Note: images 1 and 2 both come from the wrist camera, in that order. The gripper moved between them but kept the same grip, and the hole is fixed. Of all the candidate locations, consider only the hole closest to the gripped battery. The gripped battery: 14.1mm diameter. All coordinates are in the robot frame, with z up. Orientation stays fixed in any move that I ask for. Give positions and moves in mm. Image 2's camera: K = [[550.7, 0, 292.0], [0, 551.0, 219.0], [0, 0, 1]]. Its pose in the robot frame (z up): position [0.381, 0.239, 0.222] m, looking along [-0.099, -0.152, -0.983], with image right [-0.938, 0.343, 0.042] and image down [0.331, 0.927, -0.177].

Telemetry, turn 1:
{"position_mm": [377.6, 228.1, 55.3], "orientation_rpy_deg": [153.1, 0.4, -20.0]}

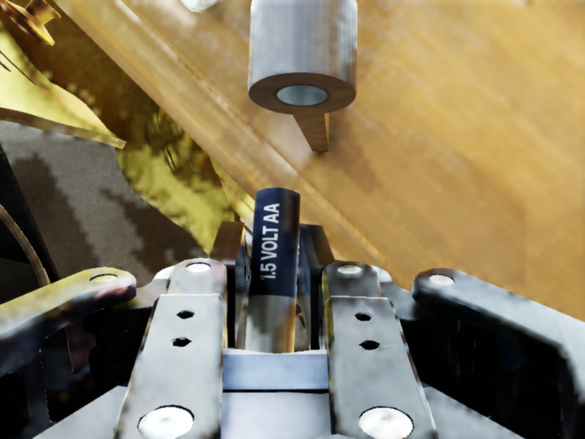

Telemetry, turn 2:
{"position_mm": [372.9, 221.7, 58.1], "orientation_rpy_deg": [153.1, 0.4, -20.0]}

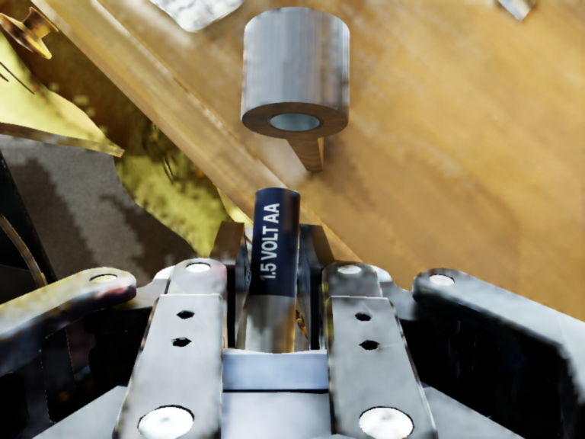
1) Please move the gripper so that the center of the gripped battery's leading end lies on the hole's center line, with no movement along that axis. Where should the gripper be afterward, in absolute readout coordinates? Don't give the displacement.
[368.7, 223.4, 61.1]

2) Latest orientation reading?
[153.1, 0.4, -20.0]

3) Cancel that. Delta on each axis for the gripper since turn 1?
[-4.7, -6.4, 2.8]

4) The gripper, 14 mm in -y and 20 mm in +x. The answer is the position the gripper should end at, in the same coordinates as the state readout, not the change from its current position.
[392.9, 207.7, 58.1]
